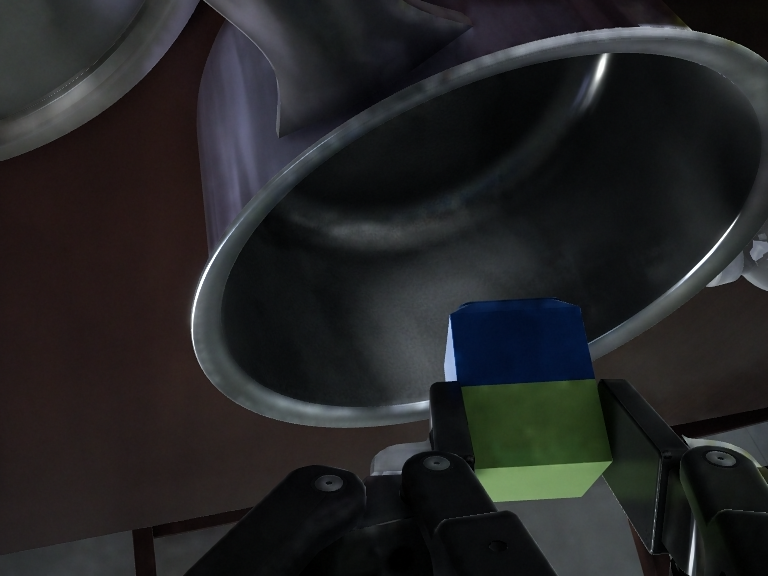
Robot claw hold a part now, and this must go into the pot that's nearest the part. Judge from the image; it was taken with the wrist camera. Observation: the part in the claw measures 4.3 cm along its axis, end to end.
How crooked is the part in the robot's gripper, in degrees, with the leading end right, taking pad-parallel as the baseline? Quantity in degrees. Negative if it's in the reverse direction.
-2

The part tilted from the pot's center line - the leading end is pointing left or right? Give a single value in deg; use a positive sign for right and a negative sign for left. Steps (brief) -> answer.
Leading end at (504, 322)
30 mm back along its center line: (521, 431)
If it were straight, that would be at (549, 425)
The difference has a component of 28.4 px left
At about 4.11 px/mm, that's 28.4 / 4.11 = 6.9 mm
Its back end leans asin(6.9 / 30) = 13° that way, so its leading end points right
Answer: 13

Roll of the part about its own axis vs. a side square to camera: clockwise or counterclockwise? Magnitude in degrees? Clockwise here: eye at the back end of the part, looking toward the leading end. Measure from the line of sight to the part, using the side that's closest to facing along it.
11° clockwise

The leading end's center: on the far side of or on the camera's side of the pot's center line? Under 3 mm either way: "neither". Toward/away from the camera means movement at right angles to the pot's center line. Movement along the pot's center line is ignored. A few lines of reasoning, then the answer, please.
Leading end at (504, 322), pot at (496, 283)
Gap along the axis ≈ 5.9 mm
Pushed straight in, it lands at (496, 304)
Its miss has a component of 19.4 px away from the camera
Scale that way ≈ 1.74 px/mm
Offset = 19.4 / 1.74 = 11.1 mm
Answer: far side

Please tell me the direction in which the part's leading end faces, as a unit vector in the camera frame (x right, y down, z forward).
[-0.05, -0.86, 0.50]
